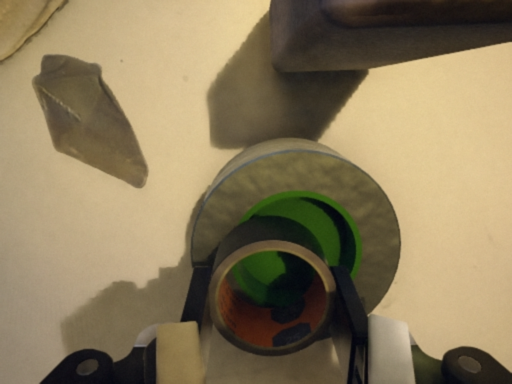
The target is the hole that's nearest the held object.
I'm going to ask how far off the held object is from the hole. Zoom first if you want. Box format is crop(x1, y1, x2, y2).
crop(140, 50, 410, 320)
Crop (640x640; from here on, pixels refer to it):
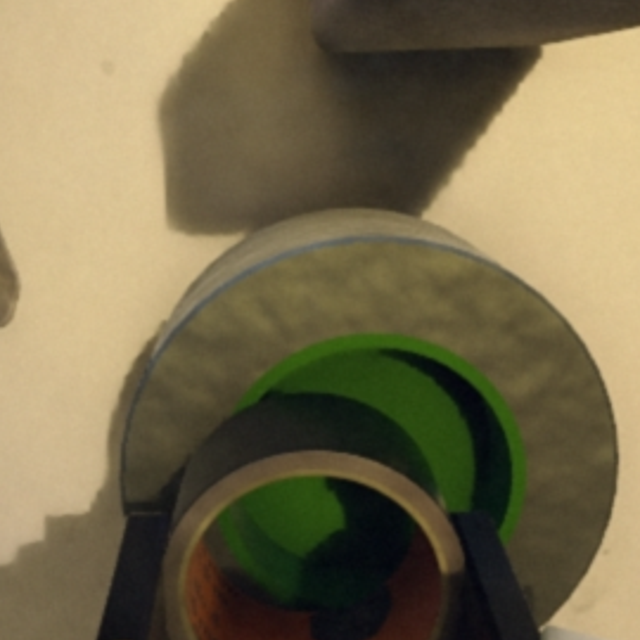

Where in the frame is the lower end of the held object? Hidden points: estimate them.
(308, 515)

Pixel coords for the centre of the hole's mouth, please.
(369, 485)

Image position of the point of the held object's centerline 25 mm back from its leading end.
(313, 593)

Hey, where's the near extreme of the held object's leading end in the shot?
(284, 393)

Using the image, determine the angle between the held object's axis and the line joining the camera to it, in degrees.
26.9°

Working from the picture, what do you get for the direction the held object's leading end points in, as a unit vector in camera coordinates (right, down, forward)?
[0.00, -0.26, 0.96]

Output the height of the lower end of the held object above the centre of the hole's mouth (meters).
0.0031 m

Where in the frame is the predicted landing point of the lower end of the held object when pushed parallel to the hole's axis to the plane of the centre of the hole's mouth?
(307, 507)

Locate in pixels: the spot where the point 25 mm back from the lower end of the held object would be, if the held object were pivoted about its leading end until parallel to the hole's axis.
(316, 593)

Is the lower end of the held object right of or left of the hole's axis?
left

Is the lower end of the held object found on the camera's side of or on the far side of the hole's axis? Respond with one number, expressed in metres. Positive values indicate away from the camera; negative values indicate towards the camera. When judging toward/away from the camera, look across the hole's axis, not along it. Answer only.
0.0022

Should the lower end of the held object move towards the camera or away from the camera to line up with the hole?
towards

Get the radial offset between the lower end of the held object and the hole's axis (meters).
0.0118 m
